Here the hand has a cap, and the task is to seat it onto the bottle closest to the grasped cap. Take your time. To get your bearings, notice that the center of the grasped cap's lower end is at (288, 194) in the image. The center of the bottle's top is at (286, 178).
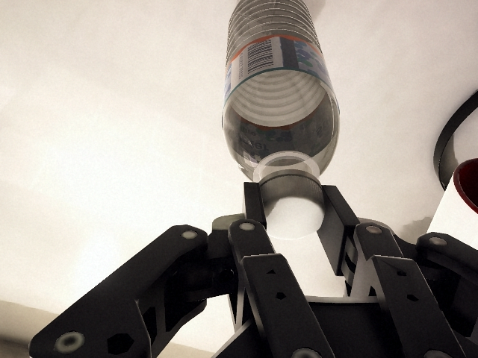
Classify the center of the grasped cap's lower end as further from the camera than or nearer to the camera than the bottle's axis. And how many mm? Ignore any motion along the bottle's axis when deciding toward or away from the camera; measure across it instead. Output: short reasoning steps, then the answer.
Leading end at (288, 194), bottle at (286, 178)
Gap along the axis ≈ 15.0 mm
Pushed straight on, it lands at (285, 171)
Its miss has a component of 7.5 px nearer to the camera
Scale that way ≈ 1.51 px/mm
Offset = 7.5 / 1.51 = 5.0 mm
Answer: nearer, 5.0 mm

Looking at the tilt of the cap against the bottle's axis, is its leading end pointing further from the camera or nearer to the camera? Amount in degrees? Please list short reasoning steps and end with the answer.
If it were straight, the cap would be seen about 47° from end-on
It's seen about 46° from end-on
Its tail end leans 47 - 46 = 1° nearer to the camera, so its leading end points further from the camera
Answer: further, 1°

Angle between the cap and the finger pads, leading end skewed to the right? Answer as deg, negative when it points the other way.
2
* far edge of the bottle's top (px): (288, 200)
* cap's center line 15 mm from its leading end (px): (290, 219)
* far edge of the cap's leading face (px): (290, 216)
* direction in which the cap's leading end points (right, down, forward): [0.02, -0.69, 0.72]
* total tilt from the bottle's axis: 0°
